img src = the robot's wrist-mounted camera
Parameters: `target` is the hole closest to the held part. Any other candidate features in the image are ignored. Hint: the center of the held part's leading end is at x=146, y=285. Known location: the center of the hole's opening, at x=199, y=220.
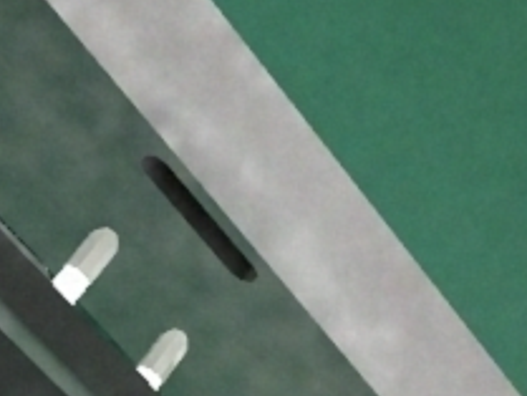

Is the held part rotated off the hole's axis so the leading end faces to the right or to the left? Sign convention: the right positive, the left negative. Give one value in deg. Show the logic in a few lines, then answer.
Leading end at x=146, y=285
10 mm back along its center line: x=101, y=343
If it were straight, that would be at x=98, y=342
The difference has a component of 2.9 px to the right
At about 8.17 px/mm, that's 2.9 / 8.17 = 0.4 mm
Its rear end leans asin(0.4 / 10) = 2° that way, so its leading end points to the left
Answer: -2
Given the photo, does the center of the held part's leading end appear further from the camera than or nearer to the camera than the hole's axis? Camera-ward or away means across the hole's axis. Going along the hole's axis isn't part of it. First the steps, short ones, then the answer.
Leading end at x=146, y=285, hole at x=199, y=220
Gap along the axis ≈ 15.9 mm
Pushed straight in, it lands at x=217, y=201
Its miss has a component of 25.9 px nearer to the camera
Scale that way ≈ 3.74 px/mm
Offset = 25.9 / 3.74 = 6.9 mm
Answer: nearer
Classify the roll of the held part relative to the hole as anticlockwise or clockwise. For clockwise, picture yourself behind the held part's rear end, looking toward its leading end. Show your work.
Across its leading end, its midline runs from x=103, y=224 to x=186, y=343
Matched to the hole, that would run from x=90, y=226 to x=199, y=343
So it's rolled about 15° clockwise
Answer: clockwise
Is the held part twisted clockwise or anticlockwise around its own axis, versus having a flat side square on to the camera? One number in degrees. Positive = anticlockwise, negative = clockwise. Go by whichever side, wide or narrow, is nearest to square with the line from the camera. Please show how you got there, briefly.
Across its leading end, its midline runs from x=103, y=224 to x=186, y=343
Square to the camera, that would run from x=80, y=234 to x=211, y=337
So it's rolled about 34° clockwise
Answer: -34
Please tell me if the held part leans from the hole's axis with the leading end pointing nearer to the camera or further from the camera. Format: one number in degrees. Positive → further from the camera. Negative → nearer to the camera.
3
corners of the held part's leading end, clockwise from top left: x=92, y=224, x=114, y=224, x=197, y=344, x=175, y=342
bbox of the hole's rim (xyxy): [140, 155, 258, 282]
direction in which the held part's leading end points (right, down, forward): [0.55, -0.73, 0.40]
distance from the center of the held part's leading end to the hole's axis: 6.9 mm
